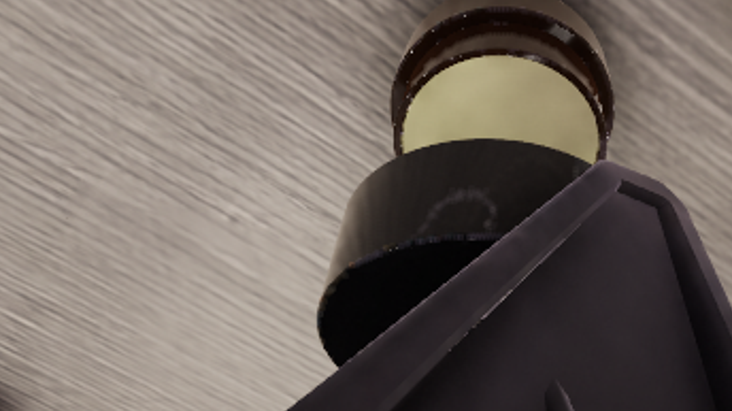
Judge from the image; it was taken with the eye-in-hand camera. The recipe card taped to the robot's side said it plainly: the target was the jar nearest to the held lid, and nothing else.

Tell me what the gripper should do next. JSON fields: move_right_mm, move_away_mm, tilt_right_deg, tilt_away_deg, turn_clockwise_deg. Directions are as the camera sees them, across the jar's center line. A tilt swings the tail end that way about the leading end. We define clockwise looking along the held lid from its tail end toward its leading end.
{"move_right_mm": 0.0, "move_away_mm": -0.1, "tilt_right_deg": 0, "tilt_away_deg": -15, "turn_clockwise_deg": 0}
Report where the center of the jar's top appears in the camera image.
(499, 147)
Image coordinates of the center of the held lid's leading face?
(493, 245)
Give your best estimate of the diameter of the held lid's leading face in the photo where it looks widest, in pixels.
304
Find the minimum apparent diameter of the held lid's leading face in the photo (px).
189
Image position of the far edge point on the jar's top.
(494, 235)
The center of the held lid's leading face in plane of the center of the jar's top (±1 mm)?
no
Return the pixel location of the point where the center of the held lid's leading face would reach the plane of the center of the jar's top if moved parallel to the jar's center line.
(499, 147)
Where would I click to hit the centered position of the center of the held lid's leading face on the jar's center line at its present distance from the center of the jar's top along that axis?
(493, 244)
